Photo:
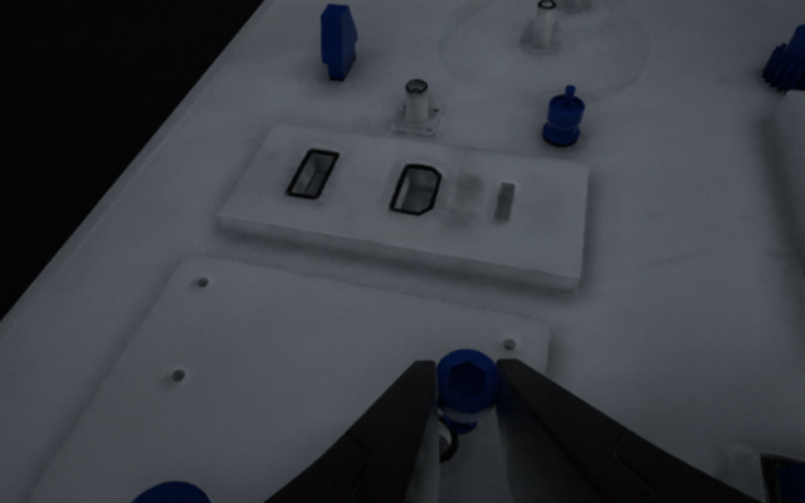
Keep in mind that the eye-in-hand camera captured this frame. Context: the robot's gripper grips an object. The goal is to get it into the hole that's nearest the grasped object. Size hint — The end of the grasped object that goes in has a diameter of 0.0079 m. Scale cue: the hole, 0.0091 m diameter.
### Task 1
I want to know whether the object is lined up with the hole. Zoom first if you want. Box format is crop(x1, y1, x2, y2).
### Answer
crop(390, 310, 560, 480)
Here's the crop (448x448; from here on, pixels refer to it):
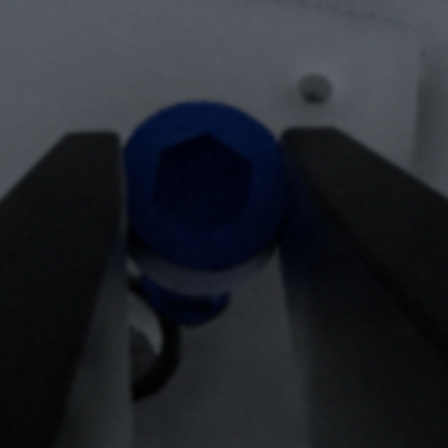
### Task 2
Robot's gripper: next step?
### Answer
Tilt the object's back end 8° farther from the camera, pivoting on its leading end. Shift the object 6.5 mm left and 2.7 mm closer to the camera. Then push it straight in.
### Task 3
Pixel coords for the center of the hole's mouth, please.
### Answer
(109, 335)
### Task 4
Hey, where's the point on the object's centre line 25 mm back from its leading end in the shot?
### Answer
(201, 193)
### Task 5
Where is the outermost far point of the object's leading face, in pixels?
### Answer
(188, 234)
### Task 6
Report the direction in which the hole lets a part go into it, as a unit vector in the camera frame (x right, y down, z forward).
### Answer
[0.04, 0.63, 0.78]
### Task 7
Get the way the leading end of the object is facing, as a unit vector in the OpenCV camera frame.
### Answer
[0.05, 0.51, 0.86]
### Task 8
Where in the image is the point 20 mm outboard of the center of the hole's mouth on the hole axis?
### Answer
(108, 243)
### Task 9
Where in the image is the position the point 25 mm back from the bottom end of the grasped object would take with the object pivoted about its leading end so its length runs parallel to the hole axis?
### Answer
(199, 147)
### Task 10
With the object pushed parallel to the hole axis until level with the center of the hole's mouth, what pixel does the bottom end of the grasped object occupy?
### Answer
(183, 310)
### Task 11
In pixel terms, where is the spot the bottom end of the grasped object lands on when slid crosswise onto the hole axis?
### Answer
(109, 305)
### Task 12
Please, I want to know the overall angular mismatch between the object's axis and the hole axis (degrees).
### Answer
8°
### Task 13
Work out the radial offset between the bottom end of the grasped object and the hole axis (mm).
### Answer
7.1 mm
